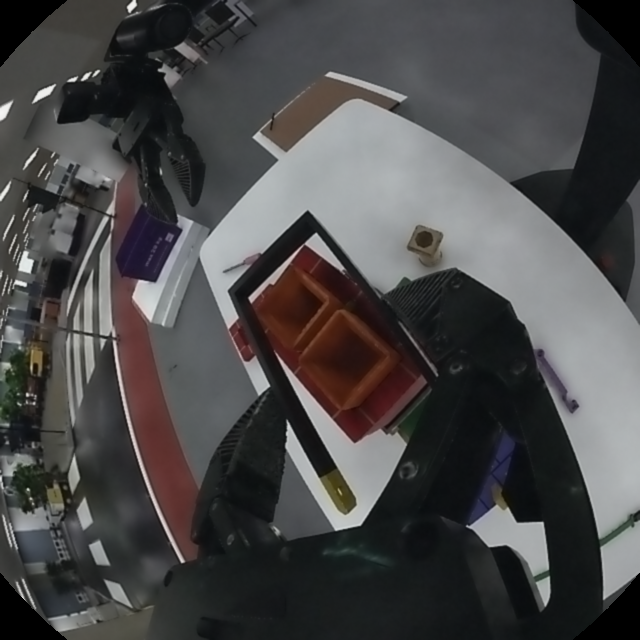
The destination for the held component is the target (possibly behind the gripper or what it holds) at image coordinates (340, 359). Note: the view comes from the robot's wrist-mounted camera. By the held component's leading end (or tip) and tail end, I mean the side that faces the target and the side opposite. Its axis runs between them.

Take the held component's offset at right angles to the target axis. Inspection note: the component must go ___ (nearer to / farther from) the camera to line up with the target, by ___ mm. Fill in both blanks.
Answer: Nearer to, 2.6 mm
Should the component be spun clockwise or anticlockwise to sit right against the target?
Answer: anticlockwise
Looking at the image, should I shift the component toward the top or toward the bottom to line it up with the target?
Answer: Shift it toward the bottom of the image.
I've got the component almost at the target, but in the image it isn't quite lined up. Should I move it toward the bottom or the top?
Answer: bottom
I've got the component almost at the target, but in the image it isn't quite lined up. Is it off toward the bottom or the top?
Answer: top
